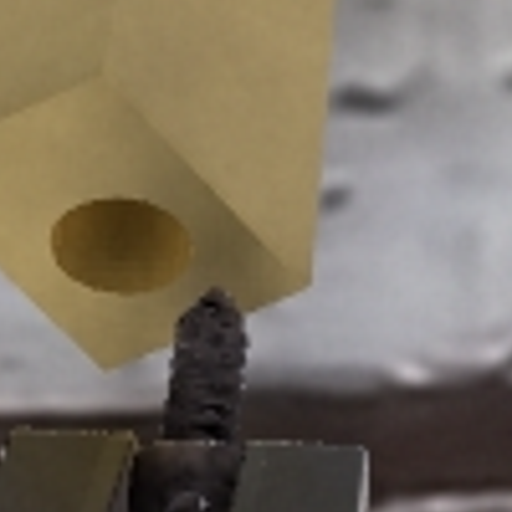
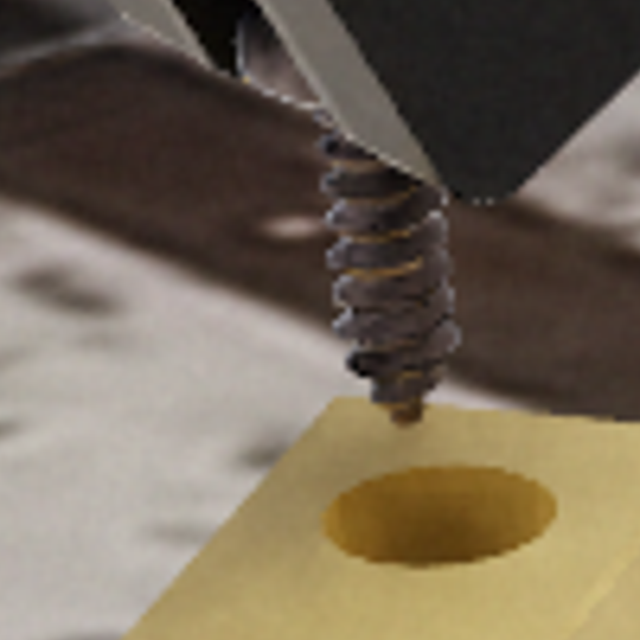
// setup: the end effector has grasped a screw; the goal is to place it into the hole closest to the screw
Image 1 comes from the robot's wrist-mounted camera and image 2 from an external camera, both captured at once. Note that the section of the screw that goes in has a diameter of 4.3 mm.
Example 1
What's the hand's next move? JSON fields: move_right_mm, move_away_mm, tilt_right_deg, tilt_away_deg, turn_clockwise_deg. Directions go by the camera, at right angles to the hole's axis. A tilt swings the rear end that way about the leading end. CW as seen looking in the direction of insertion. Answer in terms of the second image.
{"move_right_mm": 0.9, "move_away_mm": -6.0, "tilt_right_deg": 0, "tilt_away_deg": 1, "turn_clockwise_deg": 0}
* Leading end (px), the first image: (215, 293)
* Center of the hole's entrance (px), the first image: (121, 246)
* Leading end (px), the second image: (407, 419)
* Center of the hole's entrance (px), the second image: (439, 515)
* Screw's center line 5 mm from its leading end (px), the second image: (396, 292)
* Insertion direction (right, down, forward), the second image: [0.04, 0.90, 0.44]
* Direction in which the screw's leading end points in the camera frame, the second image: [0.04, 0.89, 0.45]
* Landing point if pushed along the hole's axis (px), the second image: (409, 444)
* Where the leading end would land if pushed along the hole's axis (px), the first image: (216, 280)
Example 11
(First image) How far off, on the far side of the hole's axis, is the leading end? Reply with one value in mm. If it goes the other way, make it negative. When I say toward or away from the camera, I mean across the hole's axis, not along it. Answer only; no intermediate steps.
+2.0
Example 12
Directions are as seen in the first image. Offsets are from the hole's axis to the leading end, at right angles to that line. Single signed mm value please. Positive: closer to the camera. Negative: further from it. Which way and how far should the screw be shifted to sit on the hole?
2.0
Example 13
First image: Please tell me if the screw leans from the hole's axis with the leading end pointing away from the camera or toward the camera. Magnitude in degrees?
Away, 0.5°
